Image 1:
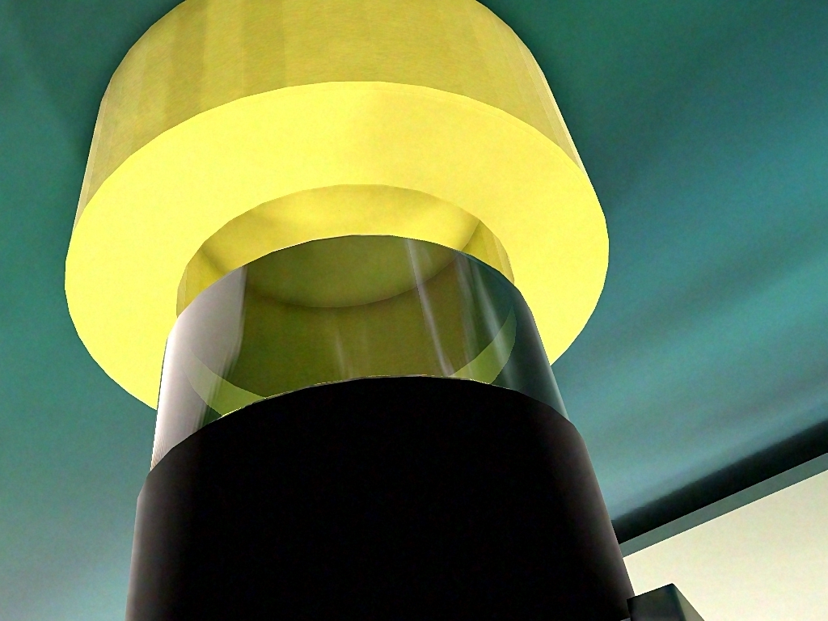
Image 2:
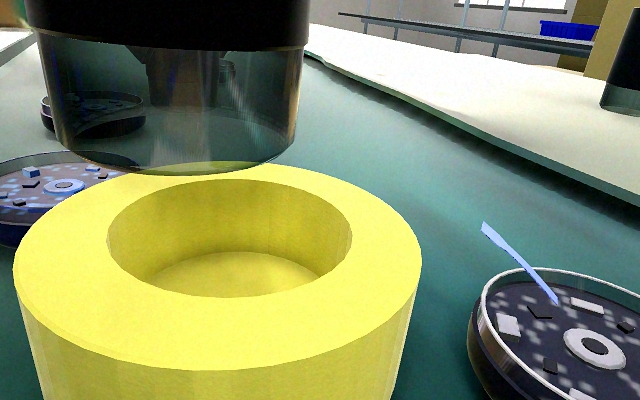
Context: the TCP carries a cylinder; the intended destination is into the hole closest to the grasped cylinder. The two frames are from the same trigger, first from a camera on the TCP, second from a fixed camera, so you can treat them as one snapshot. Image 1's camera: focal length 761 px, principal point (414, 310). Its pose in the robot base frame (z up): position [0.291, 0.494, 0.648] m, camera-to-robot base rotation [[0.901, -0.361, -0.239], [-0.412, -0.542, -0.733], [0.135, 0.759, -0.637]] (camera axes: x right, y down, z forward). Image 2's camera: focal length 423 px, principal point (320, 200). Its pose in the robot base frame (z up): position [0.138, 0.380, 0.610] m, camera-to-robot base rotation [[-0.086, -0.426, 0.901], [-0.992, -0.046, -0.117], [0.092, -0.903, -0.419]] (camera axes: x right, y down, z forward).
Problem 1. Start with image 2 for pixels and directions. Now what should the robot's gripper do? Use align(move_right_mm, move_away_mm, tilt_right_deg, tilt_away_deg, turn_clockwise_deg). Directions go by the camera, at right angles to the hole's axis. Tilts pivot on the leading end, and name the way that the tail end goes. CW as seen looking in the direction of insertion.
align(13.0, -8.2, 0, 0, 0)
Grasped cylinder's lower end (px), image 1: (353, 355)
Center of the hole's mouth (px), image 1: (350, 313)
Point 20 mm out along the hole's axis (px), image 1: (359, 397)
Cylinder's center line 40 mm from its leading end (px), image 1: (381, 600)
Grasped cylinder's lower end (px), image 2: (185, 138)
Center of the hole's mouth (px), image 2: (236, 223)
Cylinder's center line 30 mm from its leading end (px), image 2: (180, 17)
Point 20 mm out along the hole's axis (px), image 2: (236, 156)
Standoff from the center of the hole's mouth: 21.9 mm
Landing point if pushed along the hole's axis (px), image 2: (189, 211)
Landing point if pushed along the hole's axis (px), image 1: (343, 259)
